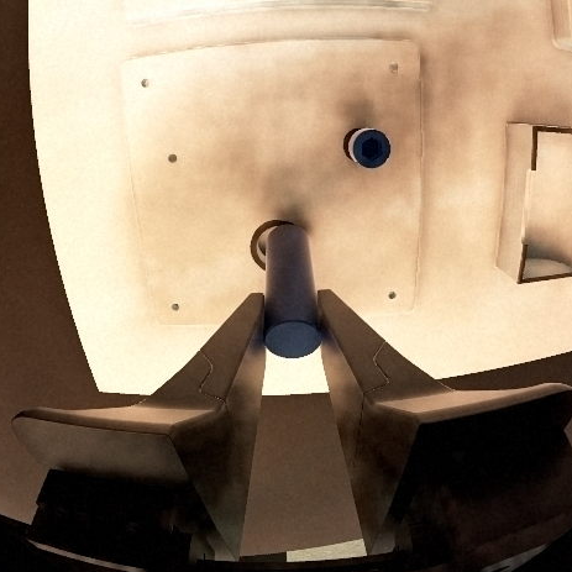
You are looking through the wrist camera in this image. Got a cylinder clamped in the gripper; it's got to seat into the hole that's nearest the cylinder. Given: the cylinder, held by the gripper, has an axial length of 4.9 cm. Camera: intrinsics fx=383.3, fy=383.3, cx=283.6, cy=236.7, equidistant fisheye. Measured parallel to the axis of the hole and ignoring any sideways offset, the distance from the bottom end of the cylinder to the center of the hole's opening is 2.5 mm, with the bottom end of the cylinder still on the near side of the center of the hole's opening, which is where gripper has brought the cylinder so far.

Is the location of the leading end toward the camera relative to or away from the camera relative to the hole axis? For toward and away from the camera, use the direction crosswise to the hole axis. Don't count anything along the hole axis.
toward
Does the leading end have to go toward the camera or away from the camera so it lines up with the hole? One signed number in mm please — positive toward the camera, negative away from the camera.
-3.2
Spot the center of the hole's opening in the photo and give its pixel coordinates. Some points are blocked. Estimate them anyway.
(278, 248)
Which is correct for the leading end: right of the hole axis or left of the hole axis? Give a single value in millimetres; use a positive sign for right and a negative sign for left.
3.5
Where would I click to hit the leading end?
(288, 242)
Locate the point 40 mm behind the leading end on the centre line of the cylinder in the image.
(291, 318)
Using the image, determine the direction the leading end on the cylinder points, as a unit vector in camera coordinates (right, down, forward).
[-0.02, -0.54, 0.84]
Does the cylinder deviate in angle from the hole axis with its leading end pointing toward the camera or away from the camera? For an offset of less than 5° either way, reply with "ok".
toward
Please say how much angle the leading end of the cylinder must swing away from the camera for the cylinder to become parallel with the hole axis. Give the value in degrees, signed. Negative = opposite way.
14.5
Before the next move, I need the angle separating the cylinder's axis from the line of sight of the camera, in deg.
33.4°
